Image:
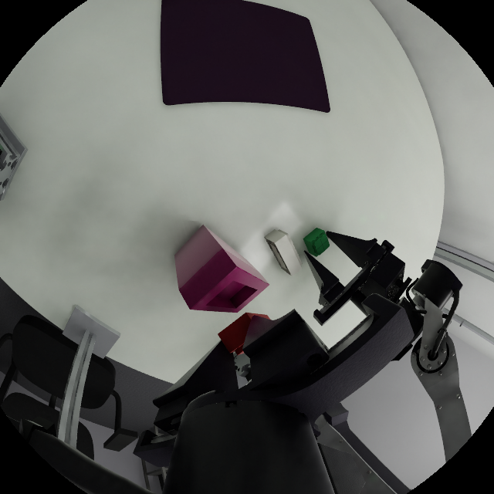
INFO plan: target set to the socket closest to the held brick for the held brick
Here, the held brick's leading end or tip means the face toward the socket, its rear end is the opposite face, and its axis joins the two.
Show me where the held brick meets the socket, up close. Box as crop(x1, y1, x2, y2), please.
crop(180, 250, 290, 360)
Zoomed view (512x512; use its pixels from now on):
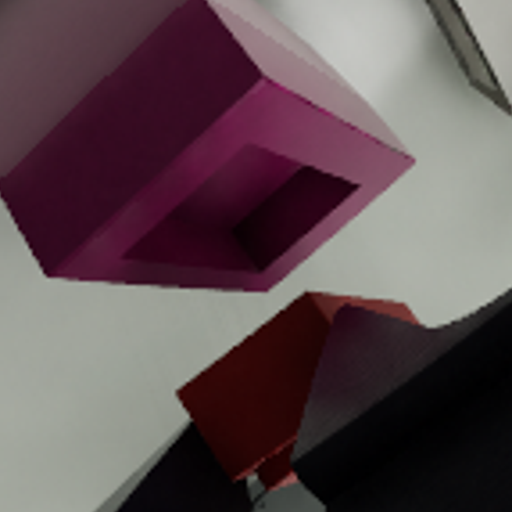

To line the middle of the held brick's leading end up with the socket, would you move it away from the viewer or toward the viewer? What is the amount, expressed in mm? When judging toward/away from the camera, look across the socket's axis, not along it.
Can't tell exactly from this view: somewhere between 9 mm toward and 1 mm away. I'd look again from closer, or from another side.

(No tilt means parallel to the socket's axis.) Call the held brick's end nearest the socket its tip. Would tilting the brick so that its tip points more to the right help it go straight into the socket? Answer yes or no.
no

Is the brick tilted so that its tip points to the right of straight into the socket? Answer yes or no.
yes

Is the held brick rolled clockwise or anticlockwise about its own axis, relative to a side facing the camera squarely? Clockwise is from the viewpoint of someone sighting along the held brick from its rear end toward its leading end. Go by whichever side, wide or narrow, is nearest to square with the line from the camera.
Anticlockwise

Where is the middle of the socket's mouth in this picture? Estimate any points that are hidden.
x=255, y=218

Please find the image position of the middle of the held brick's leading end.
x=304, y=343

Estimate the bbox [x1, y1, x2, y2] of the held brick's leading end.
[172, 289, 405, 392]

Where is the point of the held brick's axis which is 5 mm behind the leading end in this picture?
x=318, y=362

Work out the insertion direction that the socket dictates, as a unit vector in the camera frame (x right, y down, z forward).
[-0.58, -0.67, 0.47]

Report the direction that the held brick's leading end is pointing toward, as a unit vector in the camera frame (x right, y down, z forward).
[-0.55, -0.67, 0.49]

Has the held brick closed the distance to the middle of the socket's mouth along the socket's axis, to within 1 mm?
No

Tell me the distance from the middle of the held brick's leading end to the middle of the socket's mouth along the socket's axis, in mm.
28 mm

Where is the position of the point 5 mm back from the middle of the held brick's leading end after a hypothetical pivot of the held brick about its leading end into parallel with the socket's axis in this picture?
x=318, y=362

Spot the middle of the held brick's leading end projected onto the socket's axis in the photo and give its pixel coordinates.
x=331, y=321

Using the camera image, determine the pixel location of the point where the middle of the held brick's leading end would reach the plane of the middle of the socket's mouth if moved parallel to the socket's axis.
x=229, y=239
